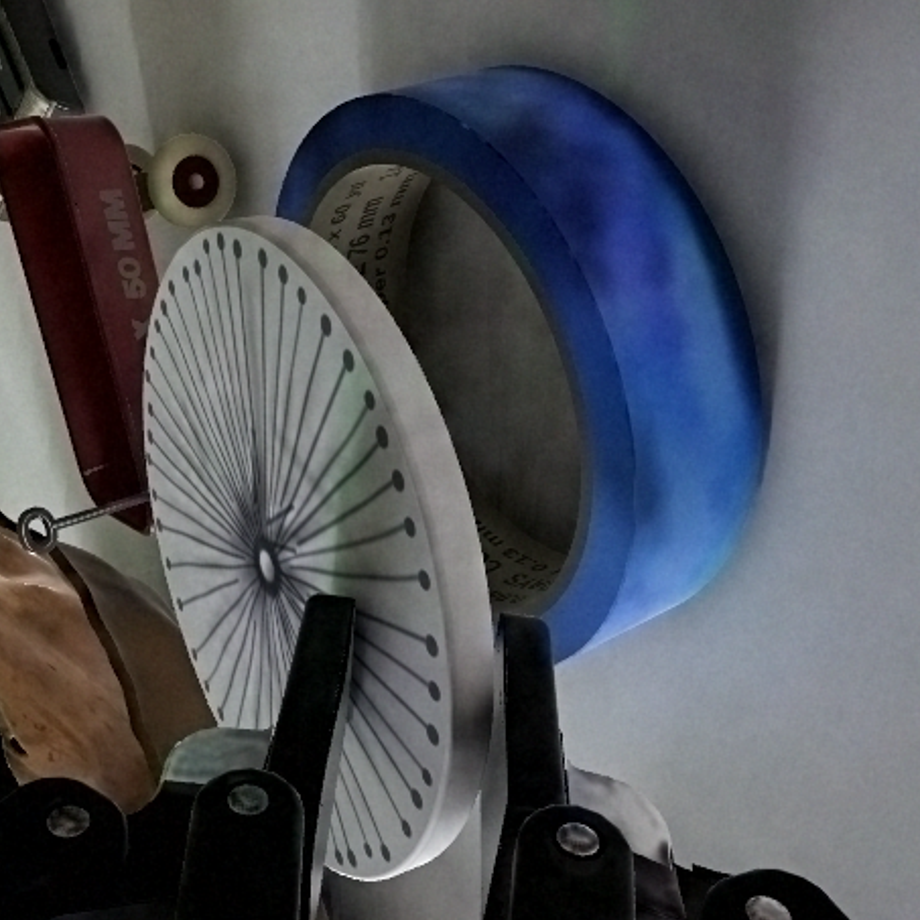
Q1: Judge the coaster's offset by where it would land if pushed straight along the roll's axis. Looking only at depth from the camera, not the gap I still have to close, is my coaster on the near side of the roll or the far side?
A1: It's on the far side.
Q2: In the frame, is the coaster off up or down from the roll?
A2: down
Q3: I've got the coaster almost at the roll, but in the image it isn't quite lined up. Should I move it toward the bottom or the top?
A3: top
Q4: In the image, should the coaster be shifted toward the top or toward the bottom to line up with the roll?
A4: Toward the top
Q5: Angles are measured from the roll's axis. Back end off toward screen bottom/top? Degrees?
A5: Toward screen top, 7°
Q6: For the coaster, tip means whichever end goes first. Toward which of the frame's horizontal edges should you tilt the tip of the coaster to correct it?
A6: Toward the top edge
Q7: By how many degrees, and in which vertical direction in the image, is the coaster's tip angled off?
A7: 7° down
